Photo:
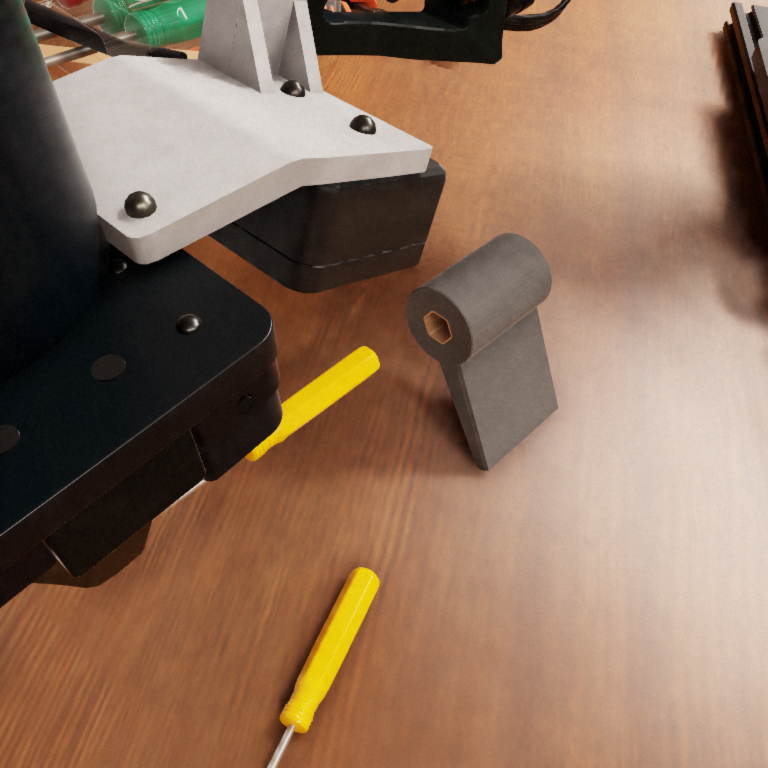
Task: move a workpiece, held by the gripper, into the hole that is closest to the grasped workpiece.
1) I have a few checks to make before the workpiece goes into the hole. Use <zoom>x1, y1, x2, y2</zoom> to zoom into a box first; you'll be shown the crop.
<zoom>280, 230, 510, 460</zoom>
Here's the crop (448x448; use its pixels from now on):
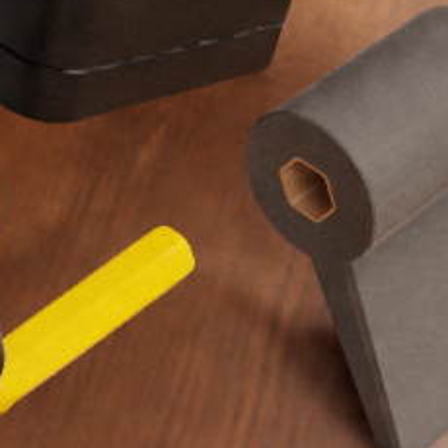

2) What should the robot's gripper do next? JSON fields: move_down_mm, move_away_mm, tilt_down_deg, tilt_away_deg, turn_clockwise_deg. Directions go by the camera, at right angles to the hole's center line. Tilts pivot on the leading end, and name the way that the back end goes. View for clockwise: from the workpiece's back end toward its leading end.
{"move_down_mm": 4.6, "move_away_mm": -1.6, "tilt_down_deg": -1, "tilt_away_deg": -1, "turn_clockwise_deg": 0}
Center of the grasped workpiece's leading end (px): [179, 246]
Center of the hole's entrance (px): [307, 190]
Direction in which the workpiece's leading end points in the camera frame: [0.68, -0.52, 0.52]
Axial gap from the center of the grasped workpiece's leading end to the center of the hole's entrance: 26.5 mm
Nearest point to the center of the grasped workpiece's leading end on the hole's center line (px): [200, 266]
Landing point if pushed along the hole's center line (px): [287, 171]
